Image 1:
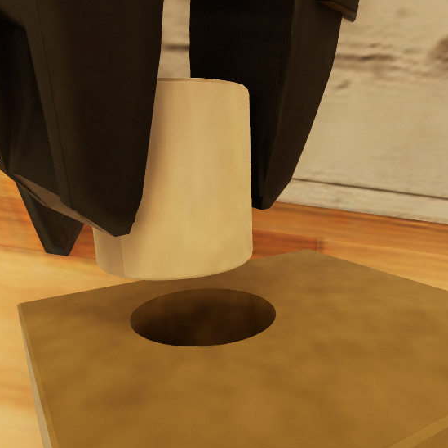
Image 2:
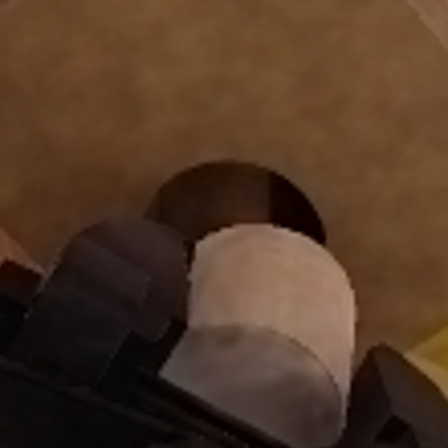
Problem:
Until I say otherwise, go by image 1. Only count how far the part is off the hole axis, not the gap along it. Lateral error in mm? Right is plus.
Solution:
-5 mm
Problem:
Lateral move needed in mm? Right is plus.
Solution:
5 mm
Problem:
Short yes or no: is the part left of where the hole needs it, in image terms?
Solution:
Yes
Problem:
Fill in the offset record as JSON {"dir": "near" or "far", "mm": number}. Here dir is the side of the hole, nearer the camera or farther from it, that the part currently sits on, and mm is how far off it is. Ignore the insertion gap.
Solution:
{"dir": "near", "mm": 5}
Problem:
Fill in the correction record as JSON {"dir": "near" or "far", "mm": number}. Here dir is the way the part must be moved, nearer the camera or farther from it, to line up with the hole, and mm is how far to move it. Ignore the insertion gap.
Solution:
{"dir": "far", "mm": 5}
